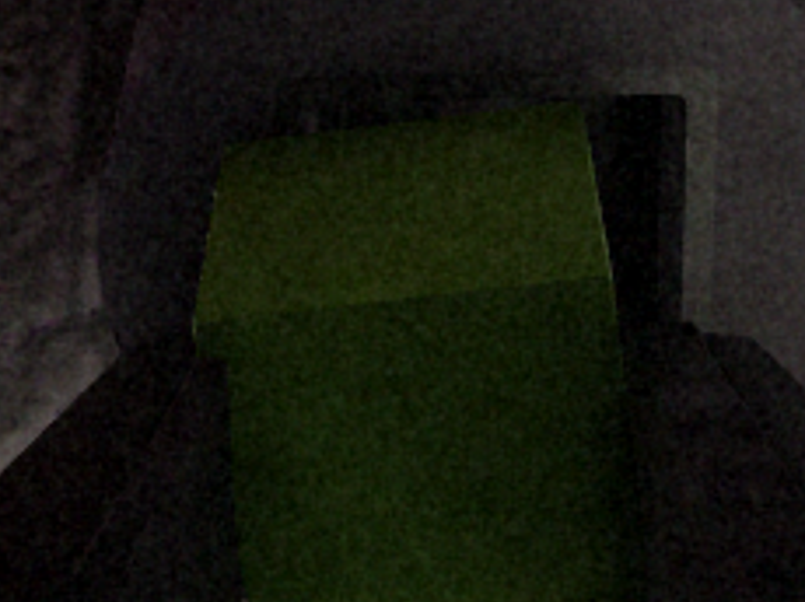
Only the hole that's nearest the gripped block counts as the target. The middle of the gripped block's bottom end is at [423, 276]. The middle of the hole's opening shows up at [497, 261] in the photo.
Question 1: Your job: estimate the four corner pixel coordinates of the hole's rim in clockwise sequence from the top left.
[305, 103], [687, 93], [678, 409], [322, 416]
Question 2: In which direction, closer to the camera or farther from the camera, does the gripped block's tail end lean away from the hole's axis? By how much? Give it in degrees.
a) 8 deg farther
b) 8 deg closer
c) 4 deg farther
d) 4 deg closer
d
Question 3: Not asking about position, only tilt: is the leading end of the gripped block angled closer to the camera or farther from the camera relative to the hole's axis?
farther
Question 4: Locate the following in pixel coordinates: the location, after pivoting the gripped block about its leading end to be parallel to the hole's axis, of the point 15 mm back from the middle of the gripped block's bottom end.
[427, 402]
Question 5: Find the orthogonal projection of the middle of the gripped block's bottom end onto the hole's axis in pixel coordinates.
[498, 273]
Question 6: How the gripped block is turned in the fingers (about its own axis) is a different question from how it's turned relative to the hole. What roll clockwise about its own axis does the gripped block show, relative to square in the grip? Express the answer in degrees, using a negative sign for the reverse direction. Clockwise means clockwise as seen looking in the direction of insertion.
-7
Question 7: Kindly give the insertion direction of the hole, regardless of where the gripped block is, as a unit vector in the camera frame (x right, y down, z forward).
[0.02, -0.42, 0.91]
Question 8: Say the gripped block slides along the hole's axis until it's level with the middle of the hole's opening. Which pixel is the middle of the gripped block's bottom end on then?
[423, 264]
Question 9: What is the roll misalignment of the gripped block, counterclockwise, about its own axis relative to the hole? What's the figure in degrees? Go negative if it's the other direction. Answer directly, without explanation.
6
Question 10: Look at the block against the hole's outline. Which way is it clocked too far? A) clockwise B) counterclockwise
B
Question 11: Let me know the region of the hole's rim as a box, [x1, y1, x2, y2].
[305, 93, 687, 416]
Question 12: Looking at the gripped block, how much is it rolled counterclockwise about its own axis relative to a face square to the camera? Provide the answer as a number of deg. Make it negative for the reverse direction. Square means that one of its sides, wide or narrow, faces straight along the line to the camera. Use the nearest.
7
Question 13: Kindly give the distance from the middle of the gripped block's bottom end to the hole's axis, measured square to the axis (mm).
5
